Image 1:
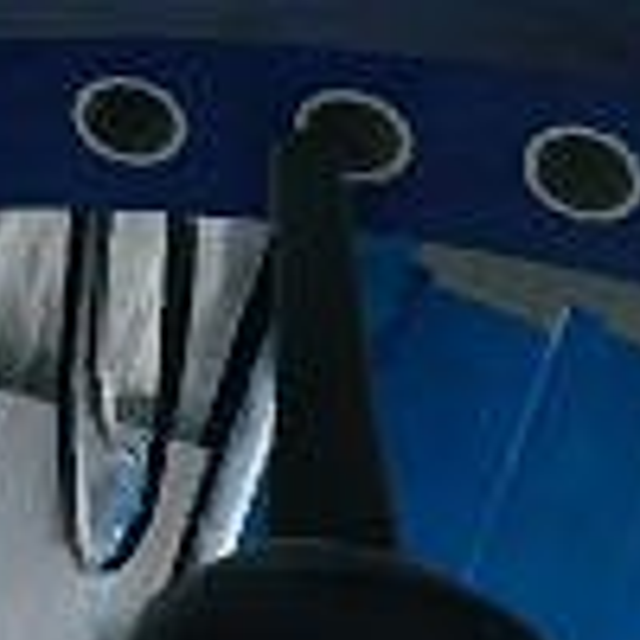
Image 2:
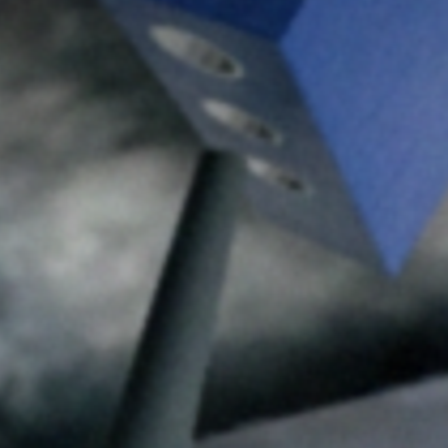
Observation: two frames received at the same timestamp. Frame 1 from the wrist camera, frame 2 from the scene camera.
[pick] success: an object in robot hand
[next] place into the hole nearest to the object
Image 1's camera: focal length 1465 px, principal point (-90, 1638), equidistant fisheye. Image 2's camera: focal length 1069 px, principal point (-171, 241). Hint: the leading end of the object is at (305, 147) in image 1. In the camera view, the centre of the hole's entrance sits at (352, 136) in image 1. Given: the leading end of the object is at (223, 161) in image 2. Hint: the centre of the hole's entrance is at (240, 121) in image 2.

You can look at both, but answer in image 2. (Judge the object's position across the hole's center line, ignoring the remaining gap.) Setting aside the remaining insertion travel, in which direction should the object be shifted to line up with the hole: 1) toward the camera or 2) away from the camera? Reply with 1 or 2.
1

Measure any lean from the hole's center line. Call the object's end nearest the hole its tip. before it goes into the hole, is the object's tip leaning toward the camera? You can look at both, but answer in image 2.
no

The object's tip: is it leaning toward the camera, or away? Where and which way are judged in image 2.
away

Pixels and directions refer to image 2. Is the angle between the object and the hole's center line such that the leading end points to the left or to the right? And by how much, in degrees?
13° left

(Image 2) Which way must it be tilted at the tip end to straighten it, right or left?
right
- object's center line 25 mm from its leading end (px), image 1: (318, 301)
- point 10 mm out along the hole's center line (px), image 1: (337, 172)
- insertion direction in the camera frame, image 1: [0.32, -0.95, -0.01]
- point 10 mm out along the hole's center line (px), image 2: (206, 179)
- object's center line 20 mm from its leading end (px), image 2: (192, 277)
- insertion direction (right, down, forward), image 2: [0.50, -0.86, -0.05]
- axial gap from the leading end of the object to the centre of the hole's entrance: 6 mm
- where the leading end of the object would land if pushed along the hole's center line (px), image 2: (242, 129)
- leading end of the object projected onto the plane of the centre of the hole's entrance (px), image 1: (314, 128)

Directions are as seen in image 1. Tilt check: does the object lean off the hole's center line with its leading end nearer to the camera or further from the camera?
nearer
